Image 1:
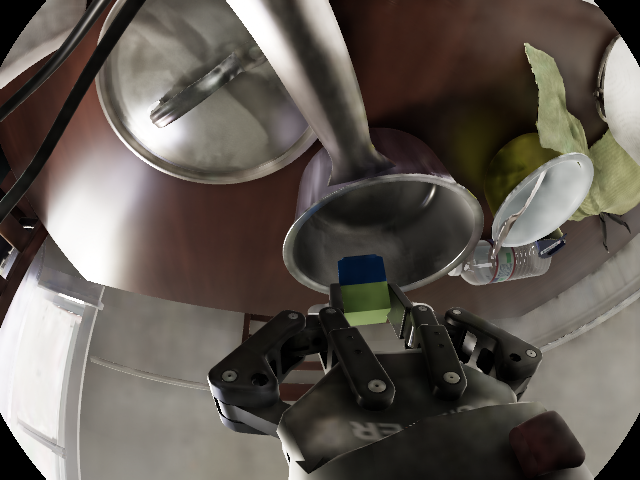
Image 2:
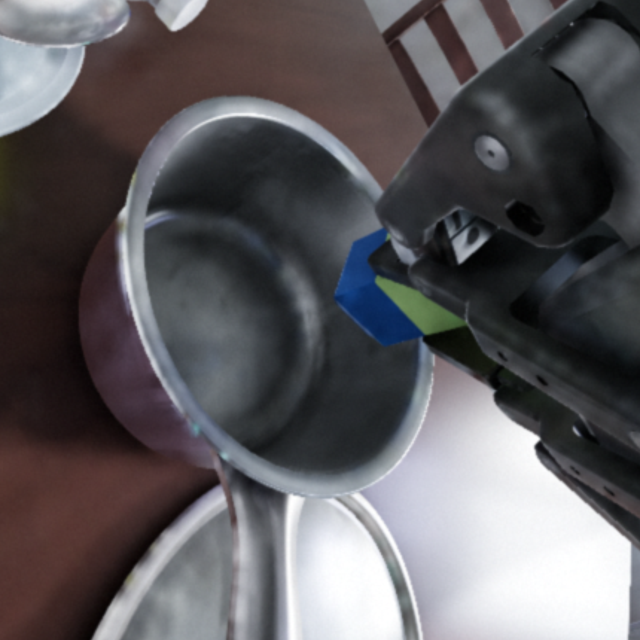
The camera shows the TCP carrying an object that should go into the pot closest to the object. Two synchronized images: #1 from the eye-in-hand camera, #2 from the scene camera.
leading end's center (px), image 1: (359, 264)
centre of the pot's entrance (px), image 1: (387, 253)
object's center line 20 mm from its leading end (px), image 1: (362, 288)
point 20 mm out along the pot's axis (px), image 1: (392, 277)
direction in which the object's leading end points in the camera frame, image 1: [-0.03, -0.81, 0.58]
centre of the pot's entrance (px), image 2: (317, 277)
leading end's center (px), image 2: (359, 296)
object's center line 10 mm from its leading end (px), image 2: (378, 289)
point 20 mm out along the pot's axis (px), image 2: (355, 259)
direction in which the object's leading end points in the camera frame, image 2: [-0.69, 0.32, 0.65]
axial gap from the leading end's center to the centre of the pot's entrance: 2.3 mm
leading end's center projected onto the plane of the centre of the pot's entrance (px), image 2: (355, 298)
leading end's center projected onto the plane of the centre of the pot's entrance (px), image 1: (359, 261)

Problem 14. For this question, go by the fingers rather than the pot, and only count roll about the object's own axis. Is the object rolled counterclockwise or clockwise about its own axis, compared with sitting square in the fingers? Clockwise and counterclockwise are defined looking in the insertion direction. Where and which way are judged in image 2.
counterclockwise

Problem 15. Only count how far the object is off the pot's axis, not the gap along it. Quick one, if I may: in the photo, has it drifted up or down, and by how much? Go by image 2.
Down, 13.6 mm

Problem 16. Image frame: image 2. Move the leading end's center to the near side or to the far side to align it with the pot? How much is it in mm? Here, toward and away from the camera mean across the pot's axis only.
17.8 mm to the near side

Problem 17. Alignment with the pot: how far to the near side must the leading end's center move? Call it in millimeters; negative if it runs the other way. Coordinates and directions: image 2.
17.8
